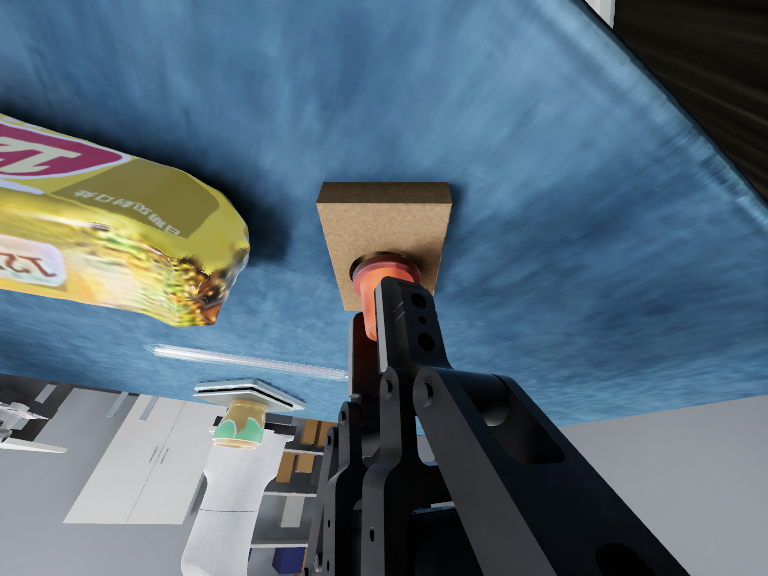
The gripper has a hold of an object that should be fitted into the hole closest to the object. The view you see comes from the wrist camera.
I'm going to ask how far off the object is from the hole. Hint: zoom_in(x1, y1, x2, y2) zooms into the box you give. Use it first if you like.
zoom_in(300, 210, 440, 350)
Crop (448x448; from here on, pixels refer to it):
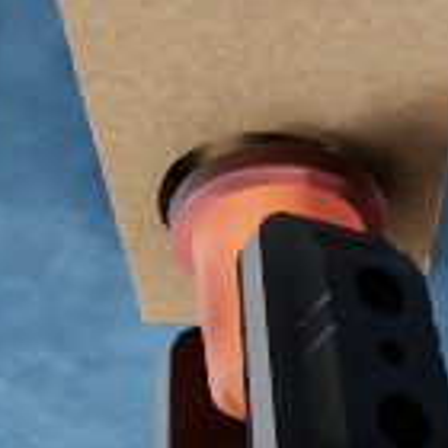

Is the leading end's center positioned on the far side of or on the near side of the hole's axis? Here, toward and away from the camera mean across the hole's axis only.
Near side

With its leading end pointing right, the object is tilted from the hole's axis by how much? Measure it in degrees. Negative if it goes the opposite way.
-5.0

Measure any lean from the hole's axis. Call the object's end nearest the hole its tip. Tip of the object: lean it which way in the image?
Right
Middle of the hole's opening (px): [268, 212]
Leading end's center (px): [276, 216]
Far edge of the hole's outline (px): [264, 277]
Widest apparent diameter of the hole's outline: 223 px
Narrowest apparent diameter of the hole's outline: 145 px
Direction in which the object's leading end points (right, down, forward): [-0.04, -0.80, 0.60]
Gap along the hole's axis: 3.6 mm
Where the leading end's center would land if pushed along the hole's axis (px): [277, 198]
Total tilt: 5.1°
